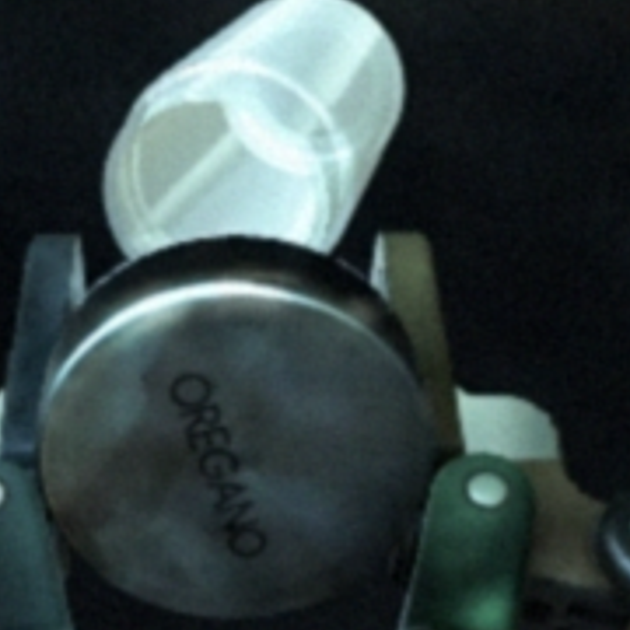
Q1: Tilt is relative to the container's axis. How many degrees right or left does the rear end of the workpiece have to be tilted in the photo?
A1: 15.5° left.
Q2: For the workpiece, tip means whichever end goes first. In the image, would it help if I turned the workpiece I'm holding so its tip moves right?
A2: Yes
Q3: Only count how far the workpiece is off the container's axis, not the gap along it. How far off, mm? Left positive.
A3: -19.1 mm
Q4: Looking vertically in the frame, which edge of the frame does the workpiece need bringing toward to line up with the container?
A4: The top edge
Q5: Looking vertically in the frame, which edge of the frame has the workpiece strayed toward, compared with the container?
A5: The bottom edge
